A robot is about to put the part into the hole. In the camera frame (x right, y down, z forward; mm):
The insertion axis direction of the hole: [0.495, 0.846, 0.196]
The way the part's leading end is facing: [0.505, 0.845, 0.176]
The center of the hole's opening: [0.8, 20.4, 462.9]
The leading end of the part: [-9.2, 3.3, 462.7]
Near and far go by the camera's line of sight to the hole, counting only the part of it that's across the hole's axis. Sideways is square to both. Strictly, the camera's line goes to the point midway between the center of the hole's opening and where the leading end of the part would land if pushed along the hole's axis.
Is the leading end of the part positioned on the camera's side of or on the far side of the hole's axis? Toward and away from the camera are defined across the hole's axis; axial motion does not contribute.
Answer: far side
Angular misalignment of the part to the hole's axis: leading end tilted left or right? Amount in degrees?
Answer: right, 1°
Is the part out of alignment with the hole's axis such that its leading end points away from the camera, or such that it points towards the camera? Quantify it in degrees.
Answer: towards, 1°
